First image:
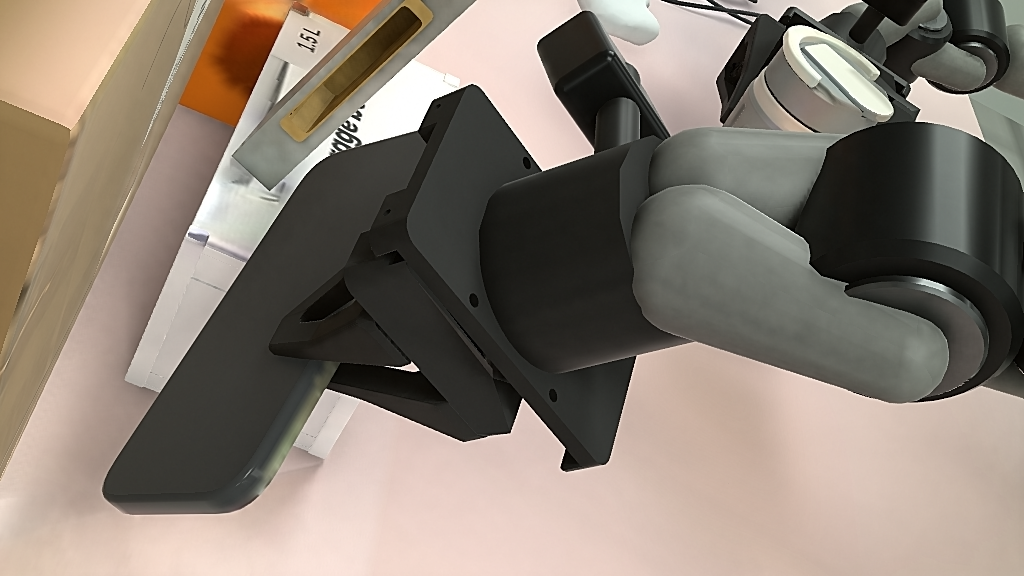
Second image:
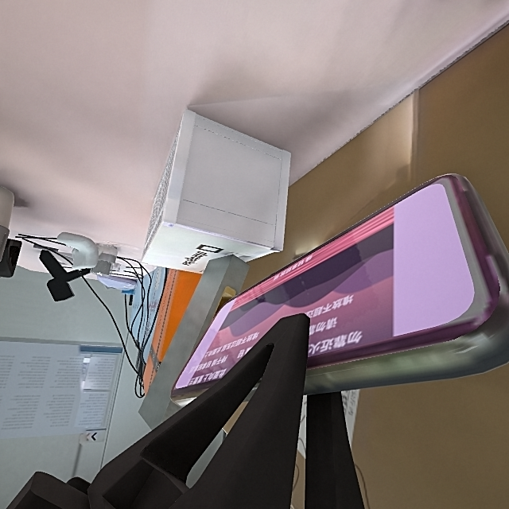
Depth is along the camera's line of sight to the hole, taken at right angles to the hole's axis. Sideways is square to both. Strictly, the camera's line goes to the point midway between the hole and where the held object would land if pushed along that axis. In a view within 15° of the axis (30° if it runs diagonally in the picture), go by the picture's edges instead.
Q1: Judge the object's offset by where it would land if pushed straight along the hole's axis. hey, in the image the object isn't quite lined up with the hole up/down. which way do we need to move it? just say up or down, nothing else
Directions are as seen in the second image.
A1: up
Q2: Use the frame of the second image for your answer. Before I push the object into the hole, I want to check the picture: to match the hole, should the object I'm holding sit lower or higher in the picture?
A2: higher
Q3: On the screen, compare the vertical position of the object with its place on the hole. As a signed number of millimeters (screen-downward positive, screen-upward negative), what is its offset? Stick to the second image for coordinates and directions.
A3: +11.9 mm
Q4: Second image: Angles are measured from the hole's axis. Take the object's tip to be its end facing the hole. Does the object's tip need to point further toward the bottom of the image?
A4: No
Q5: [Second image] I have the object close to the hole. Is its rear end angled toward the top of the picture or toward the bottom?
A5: Top
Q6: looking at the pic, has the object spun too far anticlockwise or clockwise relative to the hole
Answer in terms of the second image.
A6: clockwise
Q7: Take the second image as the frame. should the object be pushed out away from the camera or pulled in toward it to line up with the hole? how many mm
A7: pushed out away from the camera, 28.1 mm
